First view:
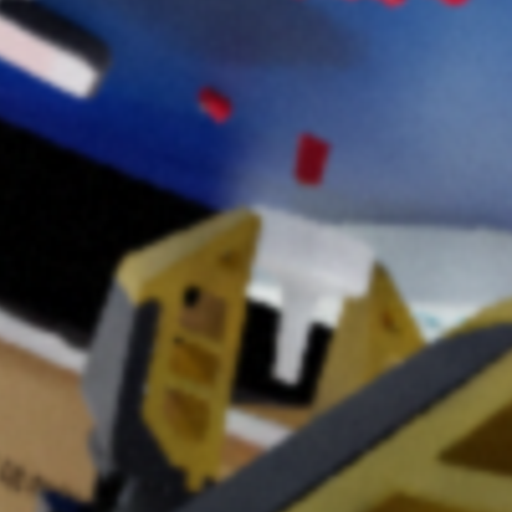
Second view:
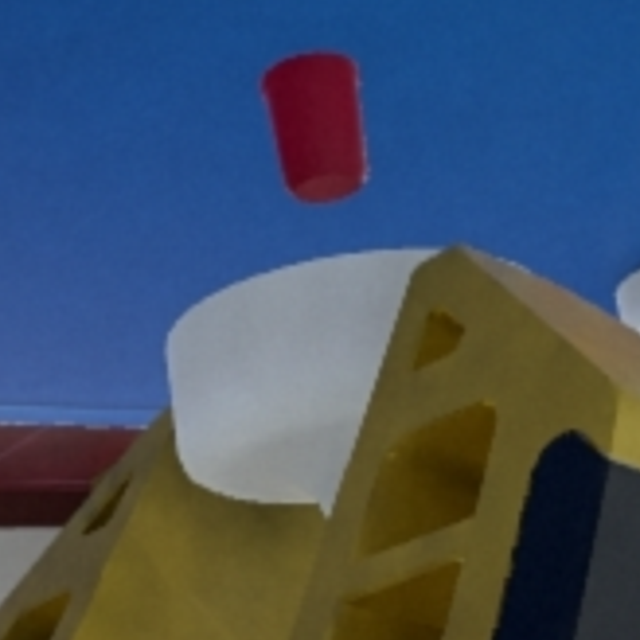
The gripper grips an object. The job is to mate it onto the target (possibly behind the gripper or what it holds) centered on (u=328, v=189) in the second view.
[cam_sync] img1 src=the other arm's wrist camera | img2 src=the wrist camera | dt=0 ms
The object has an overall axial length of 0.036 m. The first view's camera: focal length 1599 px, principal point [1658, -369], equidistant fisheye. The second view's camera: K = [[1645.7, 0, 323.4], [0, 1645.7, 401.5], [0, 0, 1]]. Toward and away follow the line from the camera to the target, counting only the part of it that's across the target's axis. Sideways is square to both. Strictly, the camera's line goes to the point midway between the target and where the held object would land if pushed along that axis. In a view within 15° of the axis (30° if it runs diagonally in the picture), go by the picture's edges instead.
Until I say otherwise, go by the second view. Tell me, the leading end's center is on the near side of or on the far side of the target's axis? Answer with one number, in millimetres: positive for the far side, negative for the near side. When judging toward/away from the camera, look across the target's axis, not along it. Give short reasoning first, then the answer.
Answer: The second view: leading end at [355, 325], target at [328, 189]
The first view: leading end at [312, 230], target at [306, 183]
Let g be the gap along the axis, d the offset away from the second view's camera, and s the offset to the right in the second view
s ≈ 0.5 mm
In the second view it looks 11.6 mm out along the axis: 0.92 g + 0.39 d = 11.6
In the first view it looks 3.7 mm across the axis (right is positive): 0.88 d - 0.47 s = 3.7
Solving: g = 10.7 mm, d = 4.5 mm
Answer: 4.5

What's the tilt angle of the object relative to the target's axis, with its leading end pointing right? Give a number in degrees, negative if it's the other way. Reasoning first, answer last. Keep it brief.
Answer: Leading end at [355, 325]
10 mm back along its center line: [372, 438]
If it were straight, that would be at [374, 438]
The difference has a component of 1.6 px left
At about 12.11 px/mm, that's 1.6 / 12.11 = 0.1 mm
Its rear end leans asin(0.1 / 10) = 1° that way, so its leading end points right
Answer: 1
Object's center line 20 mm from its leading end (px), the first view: [296, 313]
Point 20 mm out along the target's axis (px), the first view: [290, 265]
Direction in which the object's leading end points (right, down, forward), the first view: [-0.05, -0.82, 0.58]
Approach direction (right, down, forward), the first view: [-0.08, -0.81, 0.58]
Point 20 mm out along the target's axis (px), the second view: [365, 417]
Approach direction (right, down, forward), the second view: [-0.15, -0.95, 0.27]
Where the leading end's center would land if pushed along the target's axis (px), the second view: [336, 208]
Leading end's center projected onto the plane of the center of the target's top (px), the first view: [320, 186]
